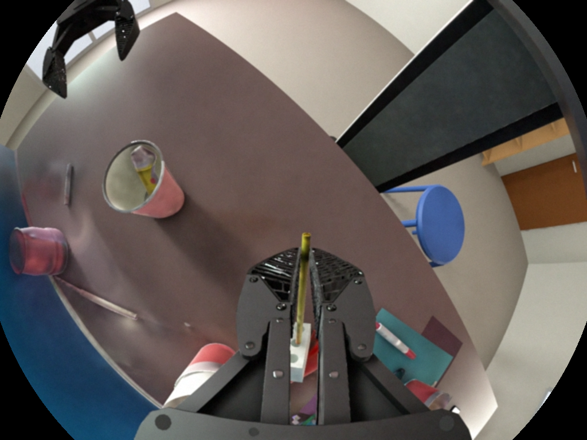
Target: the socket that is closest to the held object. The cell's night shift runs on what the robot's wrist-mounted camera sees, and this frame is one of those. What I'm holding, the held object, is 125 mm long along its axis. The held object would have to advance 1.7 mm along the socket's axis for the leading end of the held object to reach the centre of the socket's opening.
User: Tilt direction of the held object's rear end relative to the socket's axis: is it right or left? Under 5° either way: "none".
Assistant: none
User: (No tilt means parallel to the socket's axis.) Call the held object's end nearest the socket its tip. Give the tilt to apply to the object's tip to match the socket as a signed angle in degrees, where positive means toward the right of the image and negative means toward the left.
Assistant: +3°
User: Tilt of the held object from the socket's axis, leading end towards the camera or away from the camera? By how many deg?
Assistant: 2° away
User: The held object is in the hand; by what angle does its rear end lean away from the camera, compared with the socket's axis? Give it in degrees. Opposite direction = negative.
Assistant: -2
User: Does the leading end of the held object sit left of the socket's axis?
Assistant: no
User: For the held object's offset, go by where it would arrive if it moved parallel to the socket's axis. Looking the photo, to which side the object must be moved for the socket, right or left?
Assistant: Left
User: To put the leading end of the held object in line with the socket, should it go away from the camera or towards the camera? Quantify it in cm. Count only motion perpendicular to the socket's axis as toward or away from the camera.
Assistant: 0.04 cm away
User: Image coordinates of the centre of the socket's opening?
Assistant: [296, 343]
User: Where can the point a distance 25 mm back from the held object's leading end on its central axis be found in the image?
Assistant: [299, 327]
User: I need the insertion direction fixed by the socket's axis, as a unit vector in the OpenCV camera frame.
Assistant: [0.02, 0.94, 0.34]
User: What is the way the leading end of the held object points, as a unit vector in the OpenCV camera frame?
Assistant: [-0.03, 0.93, 0.37]
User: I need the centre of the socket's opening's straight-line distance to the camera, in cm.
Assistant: 23.6 cm
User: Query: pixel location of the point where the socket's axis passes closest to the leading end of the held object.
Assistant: [296, 342]
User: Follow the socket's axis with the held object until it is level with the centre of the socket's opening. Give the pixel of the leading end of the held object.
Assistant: [298, 343]
